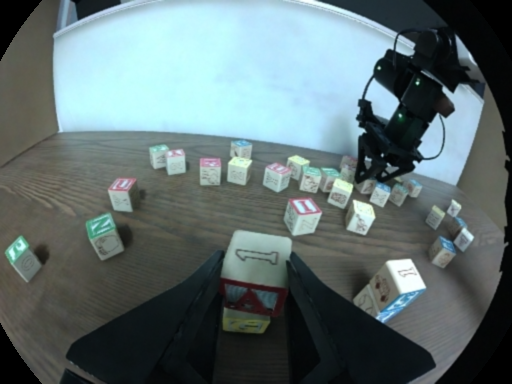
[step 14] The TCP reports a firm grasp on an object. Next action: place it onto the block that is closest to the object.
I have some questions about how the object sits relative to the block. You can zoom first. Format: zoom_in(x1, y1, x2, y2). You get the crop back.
zoom_in(170, 220, 310, 360)
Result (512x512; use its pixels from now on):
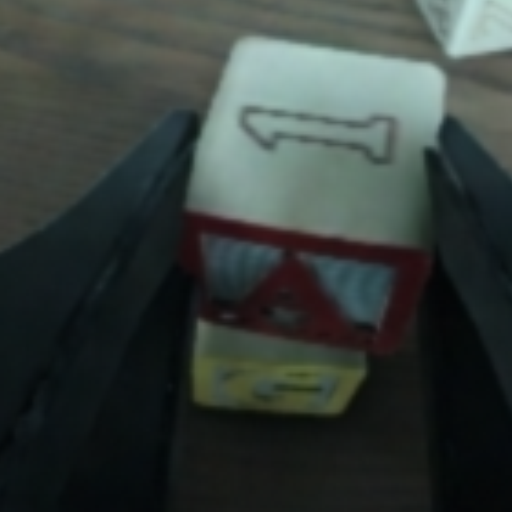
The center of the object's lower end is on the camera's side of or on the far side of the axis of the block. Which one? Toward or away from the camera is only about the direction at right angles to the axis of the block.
camera's side
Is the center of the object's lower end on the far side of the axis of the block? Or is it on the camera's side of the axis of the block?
camera's side
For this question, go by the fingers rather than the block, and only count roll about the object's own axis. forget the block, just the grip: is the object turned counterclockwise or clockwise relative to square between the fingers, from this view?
clockwise
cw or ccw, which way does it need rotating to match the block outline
ccw
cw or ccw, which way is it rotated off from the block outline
cw
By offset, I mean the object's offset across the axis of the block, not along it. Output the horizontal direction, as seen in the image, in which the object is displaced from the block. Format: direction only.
right
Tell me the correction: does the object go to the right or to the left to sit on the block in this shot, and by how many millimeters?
To the left, 2.5 millimeters
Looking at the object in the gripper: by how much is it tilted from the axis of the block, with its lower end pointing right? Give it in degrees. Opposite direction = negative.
4
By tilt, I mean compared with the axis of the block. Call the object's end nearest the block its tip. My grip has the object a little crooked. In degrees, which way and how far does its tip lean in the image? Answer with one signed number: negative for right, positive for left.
-4°
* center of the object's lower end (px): (309, 254)
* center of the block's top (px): (284, 289)
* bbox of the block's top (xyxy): [195, 212, 366, 370]
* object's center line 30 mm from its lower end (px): (323, 131)
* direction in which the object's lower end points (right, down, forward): [-0.06, 0.85, 0.52]
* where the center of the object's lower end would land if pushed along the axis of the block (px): (292, 315)
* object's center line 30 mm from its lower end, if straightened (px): (341, 136)
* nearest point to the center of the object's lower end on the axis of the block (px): (299, 224)
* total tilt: 4°
